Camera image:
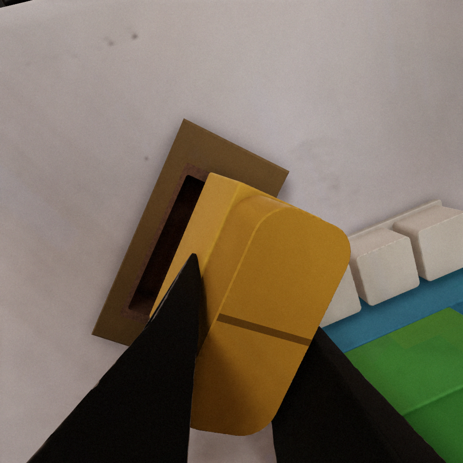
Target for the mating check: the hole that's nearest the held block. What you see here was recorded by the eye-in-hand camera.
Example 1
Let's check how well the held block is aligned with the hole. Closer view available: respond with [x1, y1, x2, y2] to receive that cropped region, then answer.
[80, 60, 360, 340]
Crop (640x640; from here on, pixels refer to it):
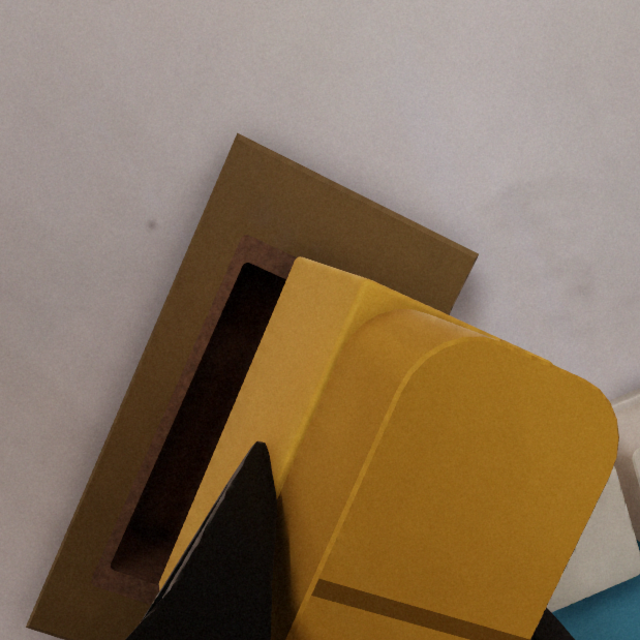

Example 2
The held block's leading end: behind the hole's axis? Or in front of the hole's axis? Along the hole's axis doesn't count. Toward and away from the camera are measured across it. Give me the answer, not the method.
In front

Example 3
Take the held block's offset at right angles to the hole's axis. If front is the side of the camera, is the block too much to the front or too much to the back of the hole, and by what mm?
Too much to the front, 1 mm.

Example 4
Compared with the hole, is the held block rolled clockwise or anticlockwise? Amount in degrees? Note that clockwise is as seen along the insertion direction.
1.0° anticlockwise

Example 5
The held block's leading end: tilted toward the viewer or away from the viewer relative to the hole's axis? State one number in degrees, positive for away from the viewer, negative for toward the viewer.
-1.4

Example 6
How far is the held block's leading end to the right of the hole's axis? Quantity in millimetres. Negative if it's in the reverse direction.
9

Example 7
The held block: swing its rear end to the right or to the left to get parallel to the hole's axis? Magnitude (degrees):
7.3° left

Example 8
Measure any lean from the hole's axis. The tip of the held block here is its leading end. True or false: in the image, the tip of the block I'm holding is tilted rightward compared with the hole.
False
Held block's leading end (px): (303, 452)
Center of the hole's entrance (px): (253, 451)
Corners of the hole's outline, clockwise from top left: (244, 260), (400, 332), (261, 620), (108, 568)
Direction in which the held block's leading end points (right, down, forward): [-0.28, -0.23, 0.93]
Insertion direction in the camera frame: [-0.15, -0.24, 0.96]
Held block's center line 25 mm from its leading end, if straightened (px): (320, 506)
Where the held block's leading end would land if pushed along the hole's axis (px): (297, 434)
